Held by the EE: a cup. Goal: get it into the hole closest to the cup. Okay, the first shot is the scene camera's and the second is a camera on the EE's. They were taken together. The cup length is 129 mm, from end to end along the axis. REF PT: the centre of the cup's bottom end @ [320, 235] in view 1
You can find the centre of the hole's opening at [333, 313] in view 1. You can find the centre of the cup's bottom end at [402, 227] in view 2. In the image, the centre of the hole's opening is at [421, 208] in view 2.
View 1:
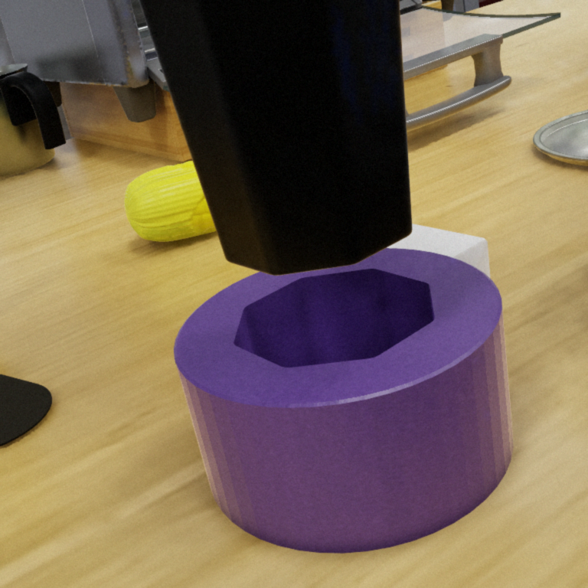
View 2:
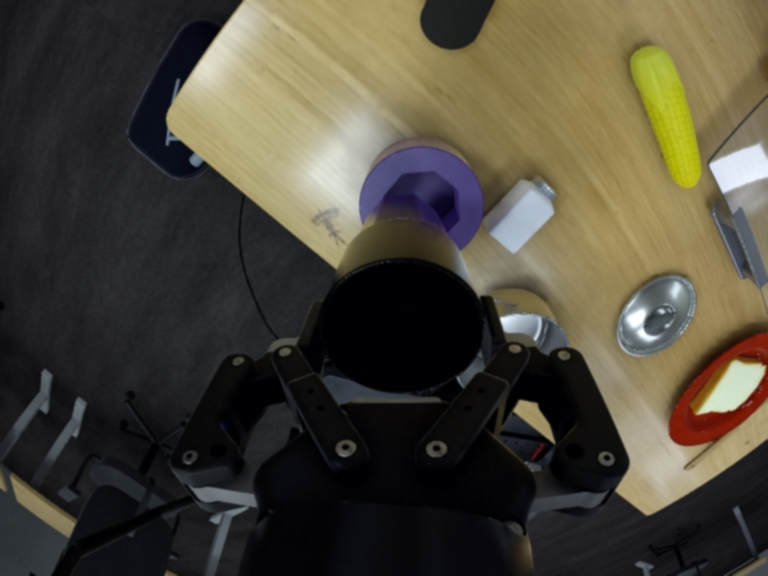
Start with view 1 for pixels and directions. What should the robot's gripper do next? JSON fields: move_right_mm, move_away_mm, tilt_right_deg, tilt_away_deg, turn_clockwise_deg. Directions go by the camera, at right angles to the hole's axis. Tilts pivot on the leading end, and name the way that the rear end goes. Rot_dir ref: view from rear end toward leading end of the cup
{"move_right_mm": -0.1, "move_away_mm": 15.3, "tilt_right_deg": 1, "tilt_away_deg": -1, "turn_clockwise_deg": 0}
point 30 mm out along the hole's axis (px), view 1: [317, 222]
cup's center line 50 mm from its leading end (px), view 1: [284, 51]
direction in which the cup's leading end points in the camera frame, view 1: [0.19, 0.90, 0.40]
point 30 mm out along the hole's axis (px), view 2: [423, 222]
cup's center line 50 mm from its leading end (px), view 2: [402, 257]
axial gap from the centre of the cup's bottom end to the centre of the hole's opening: 31.8 mm
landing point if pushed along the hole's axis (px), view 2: [403, 212]
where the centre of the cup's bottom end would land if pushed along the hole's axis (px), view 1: [338, 336]
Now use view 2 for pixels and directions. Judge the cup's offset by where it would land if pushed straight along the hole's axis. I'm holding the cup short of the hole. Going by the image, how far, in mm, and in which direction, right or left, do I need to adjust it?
15.1 mm, right
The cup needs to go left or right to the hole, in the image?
Right
